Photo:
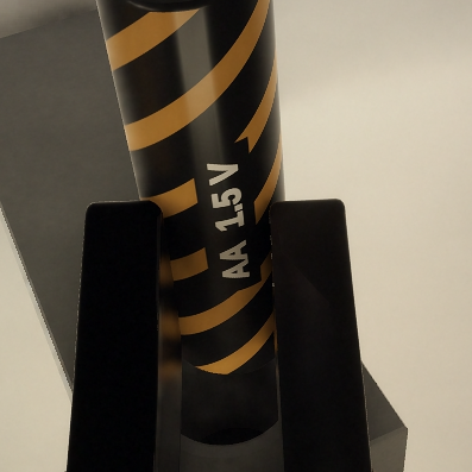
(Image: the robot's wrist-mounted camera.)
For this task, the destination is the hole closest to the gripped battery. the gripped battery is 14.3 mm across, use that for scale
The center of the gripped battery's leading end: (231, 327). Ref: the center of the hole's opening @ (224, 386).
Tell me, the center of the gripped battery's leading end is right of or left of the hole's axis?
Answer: right

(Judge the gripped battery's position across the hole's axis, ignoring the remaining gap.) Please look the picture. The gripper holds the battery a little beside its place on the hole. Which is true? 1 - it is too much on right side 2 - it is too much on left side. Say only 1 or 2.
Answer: 1
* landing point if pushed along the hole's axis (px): (236, 366)
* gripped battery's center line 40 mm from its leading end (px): (191, 42)
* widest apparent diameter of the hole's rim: 134 px
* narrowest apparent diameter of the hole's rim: 111 px

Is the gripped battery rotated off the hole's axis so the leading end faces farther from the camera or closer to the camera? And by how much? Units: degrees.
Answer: farther, 1°
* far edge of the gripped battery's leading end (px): (225, 280)
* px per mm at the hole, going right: 8.3

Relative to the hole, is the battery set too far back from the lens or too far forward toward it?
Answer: Too far back from the lens, 3 mm.

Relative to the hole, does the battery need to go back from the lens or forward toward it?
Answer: Forward toward the lens, 3 mm.

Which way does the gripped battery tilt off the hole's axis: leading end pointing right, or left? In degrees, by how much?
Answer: right, 1°
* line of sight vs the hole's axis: 35°
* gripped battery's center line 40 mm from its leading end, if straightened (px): (197, 37)
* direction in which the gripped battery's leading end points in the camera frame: [0.09, 0.68, 0.73]
